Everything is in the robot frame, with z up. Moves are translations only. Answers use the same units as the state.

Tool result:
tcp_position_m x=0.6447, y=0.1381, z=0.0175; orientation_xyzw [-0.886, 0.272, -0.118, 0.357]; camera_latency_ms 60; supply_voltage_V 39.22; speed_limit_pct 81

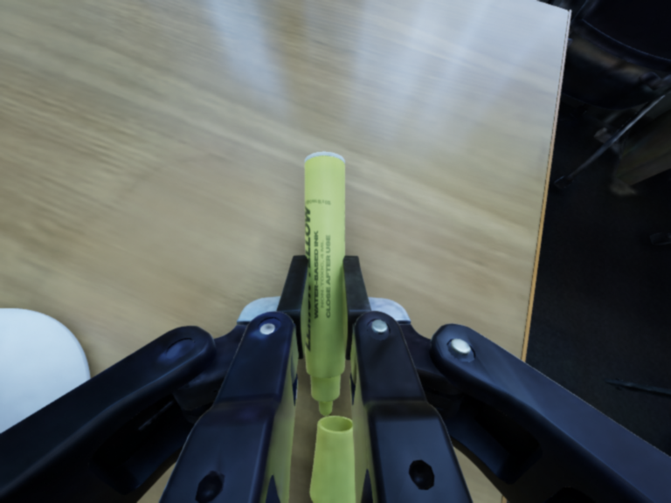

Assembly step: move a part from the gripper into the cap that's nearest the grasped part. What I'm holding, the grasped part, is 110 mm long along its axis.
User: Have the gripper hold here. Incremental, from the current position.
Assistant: x=0.0000, y=0.0000, z=0.0000
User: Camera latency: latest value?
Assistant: 60 ms
